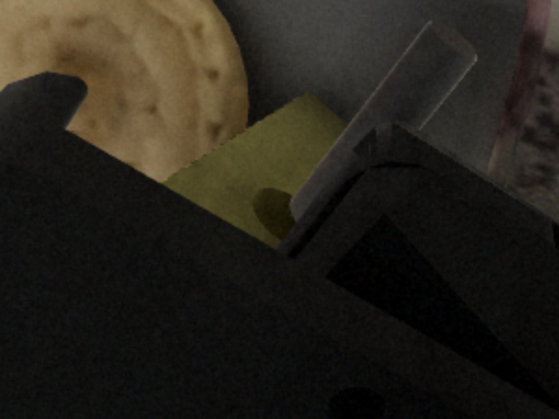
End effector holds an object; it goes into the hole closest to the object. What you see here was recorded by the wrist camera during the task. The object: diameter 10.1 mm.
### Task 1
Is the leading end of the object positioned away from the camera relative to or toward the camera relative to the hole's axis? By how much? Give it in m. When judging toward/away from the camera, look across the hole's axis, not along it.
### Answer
0.0082 m toward

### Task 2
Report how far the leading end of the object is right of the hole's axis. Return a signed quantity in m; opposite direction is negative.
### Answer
+0.0039

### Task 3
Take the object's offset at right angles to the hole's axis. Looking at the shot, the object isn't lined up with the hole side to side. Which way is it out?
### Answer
Right
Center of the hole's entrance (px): (286, 217)
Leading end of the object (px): (308, 222)
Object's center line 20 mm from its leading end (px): (370, 144)
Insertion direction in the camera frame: [-0.57, 0.71, 0.42]
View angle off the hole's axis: 57.5°
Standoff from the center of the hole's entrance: 0.0073 m
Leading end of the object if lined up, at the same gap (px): (306, 191)
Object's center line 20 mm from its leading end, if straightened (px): (370, 146)
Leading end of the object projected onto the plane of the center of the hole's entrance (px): (287, 248)
